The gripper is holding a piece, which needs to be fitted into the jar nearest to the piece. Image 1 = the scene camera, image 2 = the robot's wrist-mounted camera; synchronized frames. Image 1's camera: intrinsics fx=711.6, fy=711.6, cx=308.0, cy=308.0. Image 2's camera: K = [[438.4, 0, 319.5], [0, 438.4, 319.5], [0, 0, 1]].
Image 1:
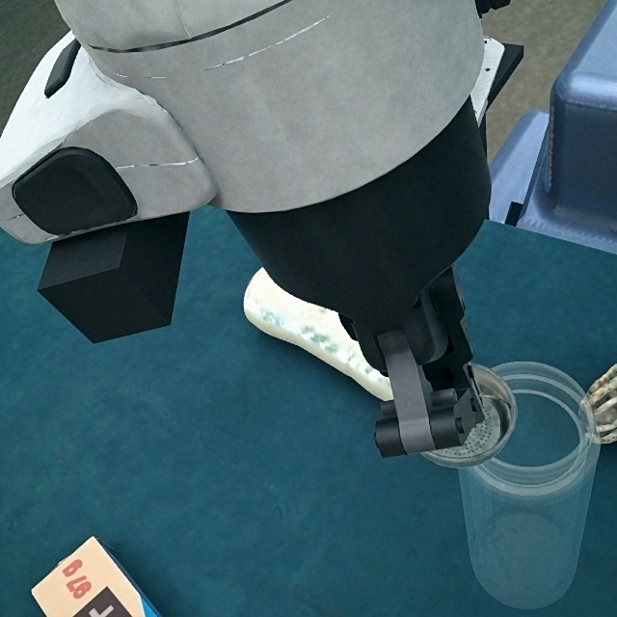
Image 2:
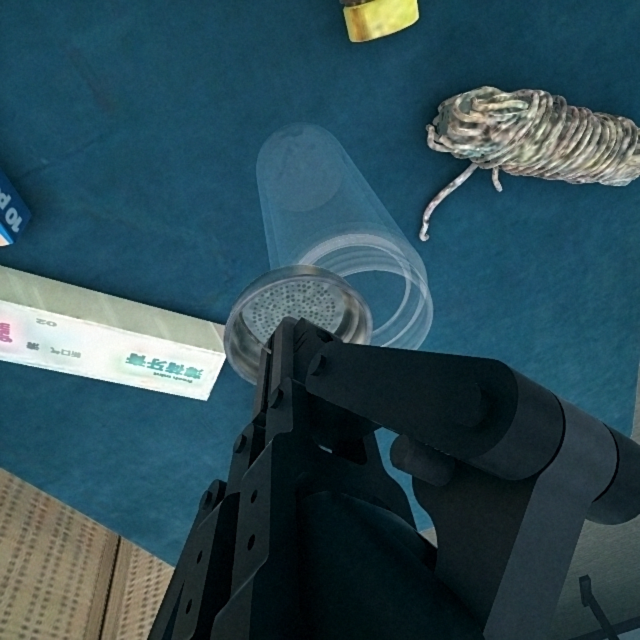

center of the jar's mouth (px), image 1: [525, 412]
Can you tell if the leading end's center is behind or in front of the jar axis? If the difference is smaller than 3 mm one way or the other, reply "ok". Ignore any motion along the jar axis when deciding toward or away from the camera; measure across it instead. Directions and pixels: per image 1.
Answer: in front
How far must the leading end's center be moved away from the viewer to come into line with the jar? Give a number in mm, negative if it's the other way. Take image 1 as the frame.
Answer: 8.0
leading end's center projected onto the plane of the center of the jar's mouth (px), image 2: [293, 308]
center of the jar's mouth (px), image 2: [364, 328]
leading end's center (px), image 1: [458, 425]
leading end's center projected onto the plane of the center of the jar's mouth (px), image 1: [458, 428]
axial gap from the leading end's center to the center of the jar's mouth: 3.2 mm
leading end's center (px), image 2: [294, 313]
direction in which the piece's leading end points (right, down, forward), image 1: [0.20, 0.62, 0.76]
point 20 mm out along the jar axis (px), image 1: [525, 389]
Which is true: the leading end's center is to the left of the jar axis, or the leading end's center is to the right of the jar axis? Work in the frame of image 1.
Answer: left
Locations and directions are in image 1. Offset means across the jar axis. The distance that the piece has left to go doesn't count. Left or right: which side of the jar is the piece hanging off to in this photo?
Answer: left
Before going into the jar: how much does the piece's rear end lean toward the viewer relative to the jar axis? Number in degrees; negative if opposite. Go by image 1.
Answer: 0
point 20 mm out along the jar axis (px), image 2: [377, 362]
